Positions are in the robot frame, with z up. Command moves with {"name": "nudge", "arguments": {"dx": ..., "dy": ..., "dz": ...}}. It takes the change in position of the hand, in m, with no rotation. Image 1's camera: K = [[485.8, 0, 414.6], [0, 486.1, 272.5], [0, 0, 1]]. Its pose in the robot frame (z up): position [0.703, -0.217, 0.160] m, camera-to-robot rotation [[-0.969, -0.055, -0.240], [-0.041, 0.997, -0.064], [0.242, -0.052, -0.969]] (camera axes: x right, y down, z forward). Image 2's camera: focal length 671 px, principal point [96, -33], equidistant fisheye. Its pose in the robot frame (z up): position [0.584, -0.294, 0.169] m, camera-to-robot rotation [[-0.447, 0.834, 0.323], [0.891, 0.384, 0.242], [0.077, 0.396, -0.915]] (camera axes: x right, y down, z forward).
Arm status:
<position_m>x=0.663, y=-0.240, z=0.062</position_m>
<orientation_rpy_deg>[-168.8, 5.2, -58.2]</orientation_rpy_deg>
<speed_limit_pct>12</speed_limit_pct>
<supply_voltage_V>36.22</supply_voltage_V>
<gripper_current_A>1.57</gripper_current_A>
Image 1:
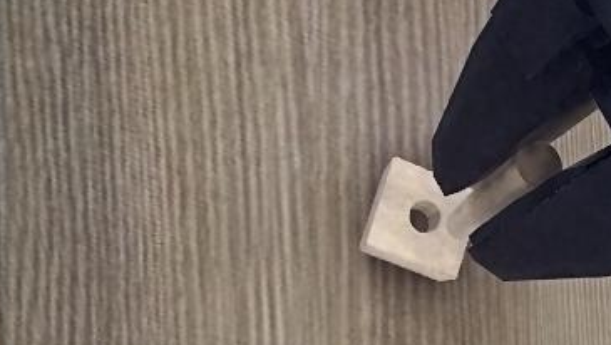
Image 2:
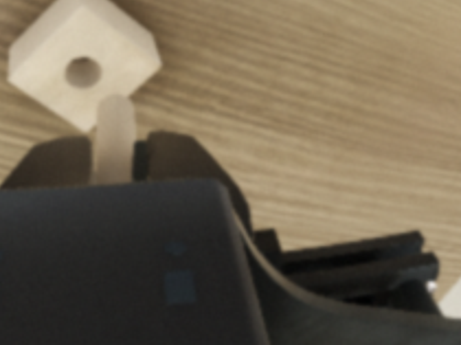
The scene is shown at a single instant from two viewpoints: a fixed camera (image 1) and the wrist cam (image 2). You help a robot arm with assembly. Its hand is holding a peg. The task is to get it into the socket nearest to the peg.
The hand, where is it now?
x=0.663, y=-0.240, z=0.062
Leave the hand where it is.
{"name": "nudge", "arguments": {"dx": 0.000, "dy": 0.000, "dz": 0.000}}
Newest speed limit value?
12%
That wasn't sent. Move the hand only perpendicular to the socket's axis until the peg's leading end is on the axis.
{"name": "nudge", "arguments": {"dx": 0.005, "dy": -0.005, "dz": 0.000}}
